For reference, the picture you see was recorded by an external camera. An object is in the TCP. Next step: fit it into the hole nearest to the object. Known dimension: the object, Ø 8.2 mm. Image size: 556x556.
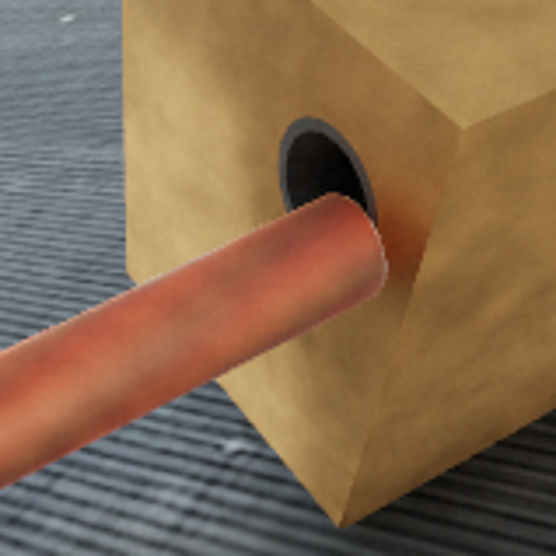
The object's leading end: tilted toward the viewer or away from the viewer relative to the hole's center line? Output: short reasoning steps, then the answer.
If it were straight, the object would be seen about 57° from end-on
It's seen about 63° from end-on
Its tail end leans 63 - 57 = 6° away from the viewer, so its leading end points toward the viewer
Answer: Toward
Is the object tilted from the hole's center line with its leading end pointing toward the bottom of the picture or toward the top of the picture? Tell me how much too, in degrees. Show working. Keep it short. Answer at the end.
Leading end at [354, 244]
20 mm back along its center line: [118, 362]
If it were straight, that would be at [121, 350]
The difference has a component of 10.0 px toward the bottom of the picture
At about 14.67 px/mm, that's 10.0 / 14.67 = 0.7 mm
Its tail end leans asin(0.7 / 20) = 2° that way, so its leading end points toward the top of the picture
Answer: 2° up
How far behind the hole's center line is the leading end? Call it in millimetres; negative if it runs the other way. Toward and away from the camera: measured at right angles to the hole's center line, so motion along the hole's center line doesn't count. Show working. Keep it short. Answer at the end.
Leading end at [354, 244], hole at [325, 197]
Gap along the axis ≈ 2.7 mm
Pushed straight in, it lands at [383, 230]
Its miss has a component of 41.3 px toward the viewer
Scale that way ≈ 7.32 px/mm
Offset = 41.3 / 7.32 = 5.6 mm
Answer: -5.6
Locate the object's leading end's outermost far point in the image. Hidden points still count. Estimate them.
[331, 252]
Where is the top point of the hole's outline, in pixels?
[299, 133]
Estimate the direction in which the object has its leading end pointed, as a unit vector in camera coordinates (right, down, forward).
[0.86, -0.46, 0.22]
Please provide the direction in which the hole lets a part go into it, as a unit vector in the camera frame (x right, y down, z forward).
[0.84, -0.43, 0.32]
